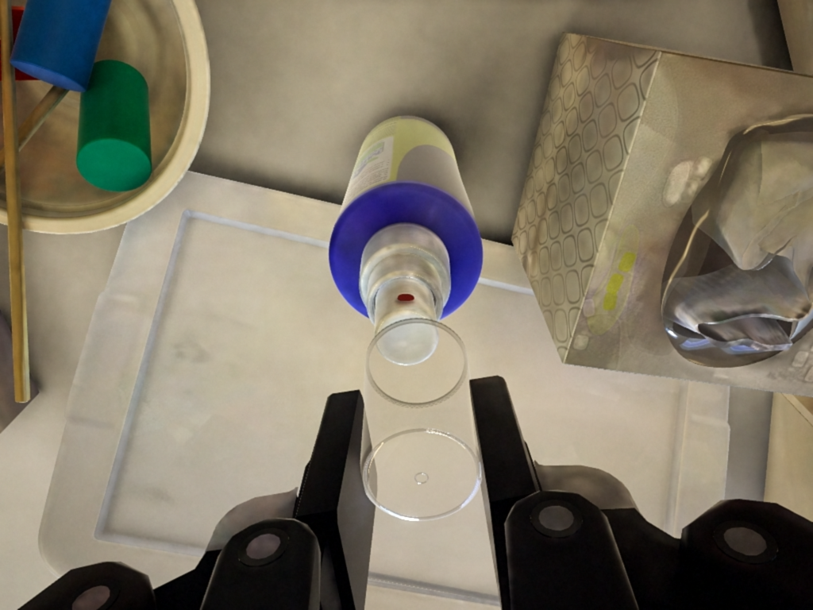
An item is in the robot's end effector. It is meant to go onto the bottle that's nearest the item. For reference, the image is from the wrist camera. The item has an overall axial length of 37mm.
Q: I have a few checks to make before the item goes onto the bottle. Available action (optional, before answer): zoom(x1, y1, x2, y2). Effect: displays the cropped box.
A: zoom(250, 250, 560, 560)
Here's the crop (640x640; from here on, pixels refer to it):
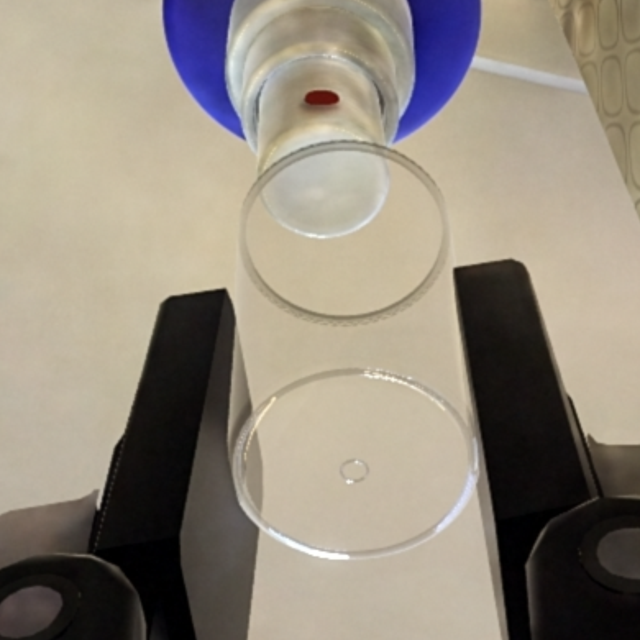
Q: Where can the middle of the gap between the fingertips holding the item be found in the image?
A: x=352, y=358
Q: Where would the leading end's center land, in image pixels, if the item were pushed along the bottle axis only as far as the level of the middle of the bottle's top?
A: x=342, y=168
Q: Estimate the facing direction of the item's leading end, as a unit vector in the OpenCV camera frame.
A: [-0.01, -0.44, 0.90]
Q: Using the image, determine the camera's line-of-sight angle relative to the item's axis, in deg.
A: 31.4°
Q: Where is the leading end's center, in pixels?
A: x=344, y=234
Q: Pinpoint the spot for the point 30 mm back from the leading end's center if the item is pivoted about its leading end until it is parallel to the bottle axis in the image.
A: x=348, y=416
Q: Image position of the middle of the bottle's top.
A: x=323, y=184
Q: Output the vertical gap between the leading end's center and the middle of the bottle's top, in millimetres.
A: 15 mm
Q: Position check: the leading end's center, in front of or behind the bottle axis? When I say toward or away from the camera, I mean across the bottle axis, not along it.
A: In front
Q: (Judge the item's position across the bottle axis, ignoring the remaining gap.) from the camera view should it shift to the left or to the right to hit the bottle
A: to the left
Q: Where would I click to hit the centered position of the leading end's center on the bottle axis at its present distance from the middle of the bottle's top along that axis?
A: x=322, y=250
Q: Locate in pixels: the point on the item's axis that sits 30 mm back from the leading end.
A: x=352, y=415
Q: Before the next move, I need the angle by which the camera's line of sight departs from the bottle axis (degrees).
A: 29.2°
